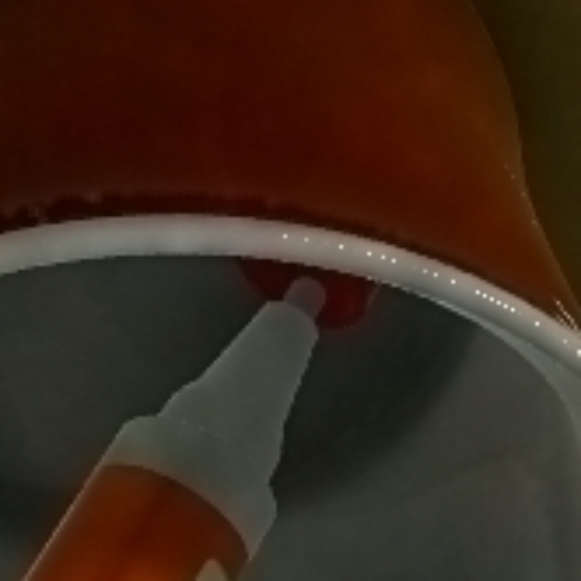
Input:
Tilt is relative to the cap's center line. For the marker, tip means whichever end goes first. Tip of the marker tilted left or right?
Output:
Left
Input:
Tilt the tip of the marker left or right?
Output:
Right
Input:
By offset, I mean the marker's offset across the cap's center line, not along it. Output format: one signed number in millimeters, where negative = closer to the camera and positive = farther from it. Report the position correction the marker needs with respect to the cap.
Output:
2.6
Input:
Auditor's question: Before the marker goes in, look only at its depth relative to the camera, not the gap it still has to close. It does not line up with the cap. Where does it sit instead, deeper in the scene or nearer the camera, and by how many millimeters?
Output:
Nearer the camera, 2.6 mm
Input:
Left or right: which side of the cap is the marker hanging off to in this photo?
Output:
right
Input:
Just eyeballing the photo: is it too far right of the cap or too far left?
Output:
It's too far right.
